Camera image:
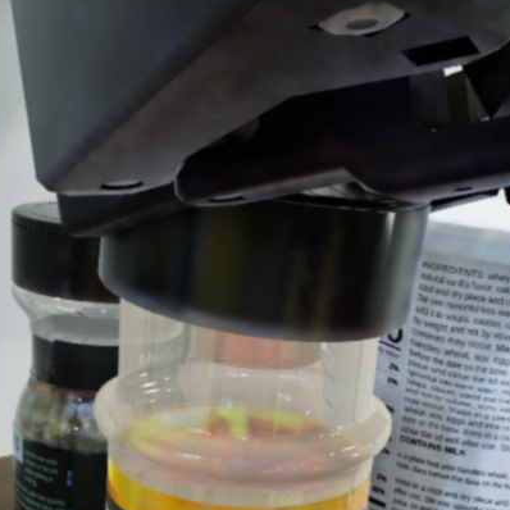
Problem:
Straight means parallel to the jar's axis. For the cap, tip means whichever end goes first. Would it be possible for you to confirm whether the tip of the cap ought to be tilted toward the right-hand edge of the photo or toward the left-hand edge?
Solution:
It ought to be tilted toward the right-hand edge.

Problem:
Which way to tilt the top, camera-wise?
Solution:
Away from the camera.

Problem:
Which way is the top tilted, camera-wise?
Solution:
Toward the camera.

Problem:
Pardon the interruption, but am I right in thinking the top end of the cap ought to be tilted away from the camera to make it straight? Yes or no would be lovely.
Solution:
Yes
